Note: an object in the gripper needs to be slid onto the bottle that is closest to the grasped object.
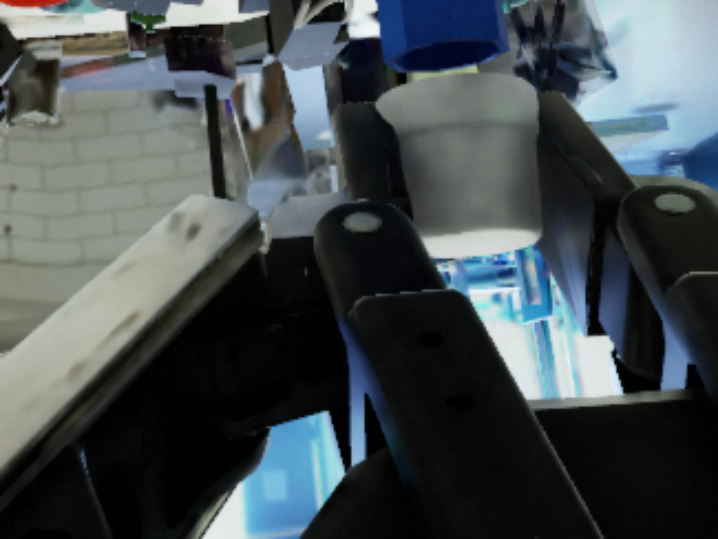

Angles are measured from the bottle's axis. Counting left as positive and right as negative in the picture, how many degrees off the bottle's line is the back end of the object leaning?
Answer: 2°

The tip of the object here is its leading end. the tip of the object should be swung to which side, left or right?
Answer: left

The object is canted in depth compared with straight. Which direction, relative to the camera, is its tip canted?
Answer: Away from the camera
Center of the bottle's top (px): [447, 56]
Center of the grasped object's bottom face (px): [454, 100]
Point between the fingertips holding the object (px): [449, 149]
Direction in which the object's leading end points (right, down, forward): [-0.05, -0.93, 0.37]
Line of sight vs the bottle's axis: 76 degrees
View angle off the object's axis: 72 degrees
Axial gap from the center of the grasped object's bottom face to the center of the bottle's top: 7 mm
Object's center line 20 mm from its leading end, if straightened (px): [472, 227]
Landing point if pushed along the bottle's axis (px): [447, 55]
